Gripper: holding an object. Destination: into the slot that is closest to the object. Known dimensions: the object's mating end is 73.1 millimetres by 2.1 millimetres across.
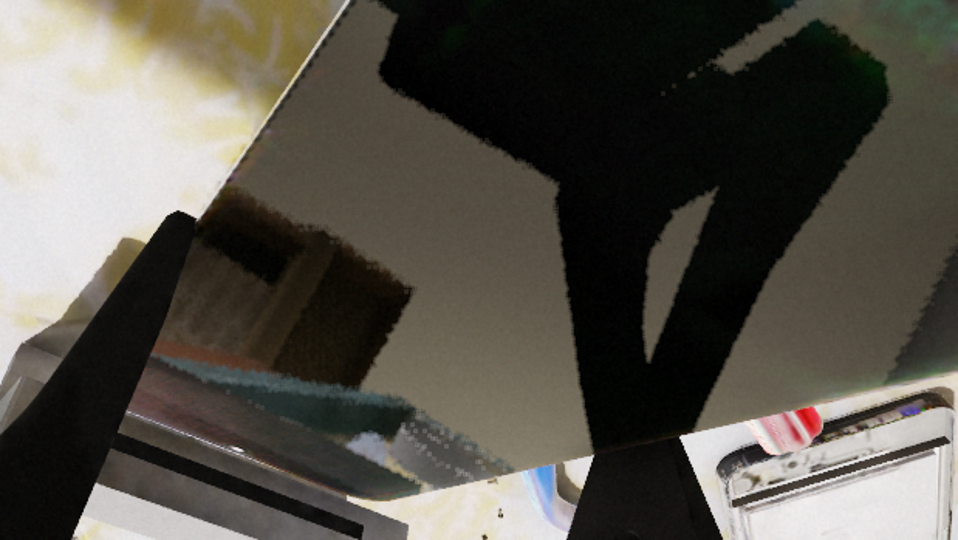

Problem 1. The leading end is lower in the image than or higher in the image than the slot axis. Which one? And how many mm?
higher, 7.3 mm
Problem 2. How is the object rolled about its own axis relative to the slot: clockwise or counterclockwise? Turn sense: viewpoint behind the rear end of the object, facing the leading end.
clockwise
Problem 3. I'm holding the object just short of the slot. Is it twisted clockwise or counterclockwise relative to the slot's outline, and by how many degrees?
Clockwise, 2 degrees.
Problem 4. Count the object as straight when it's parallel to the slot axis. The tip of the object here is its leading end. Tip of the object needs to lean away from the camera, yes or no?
No
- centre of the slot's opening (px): (231, 484)
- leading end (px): (232, 447)
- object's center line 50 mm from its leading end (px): (319, 403)
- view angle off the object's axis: 19°
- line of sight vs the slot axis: 27°
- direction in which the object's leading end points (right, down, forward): [-0.44, 0.40, 0.80]
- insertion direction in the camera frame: [-0.55, 0.44, 0.71]
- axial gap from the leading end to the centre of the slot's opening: 7.5 mm
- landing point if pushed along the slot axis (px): (218, 455)
